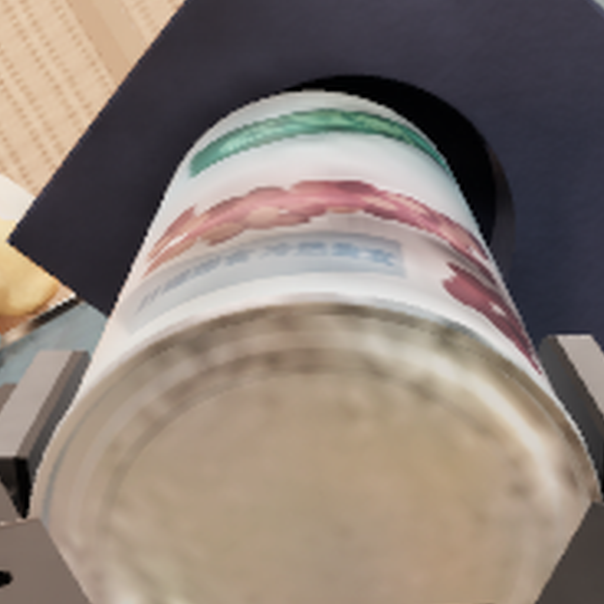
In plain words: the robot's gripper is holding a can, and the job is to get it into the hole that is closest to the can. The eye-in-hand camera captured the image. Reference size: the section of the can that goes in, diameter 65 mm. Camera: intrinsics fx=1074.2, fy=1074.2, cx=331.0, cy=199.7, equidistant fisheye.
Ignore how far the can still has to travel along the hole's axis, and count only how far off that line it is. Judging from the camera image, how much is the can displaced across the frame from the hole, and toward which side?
8.2 mm toward the left
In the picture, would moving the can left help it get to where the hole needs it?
No
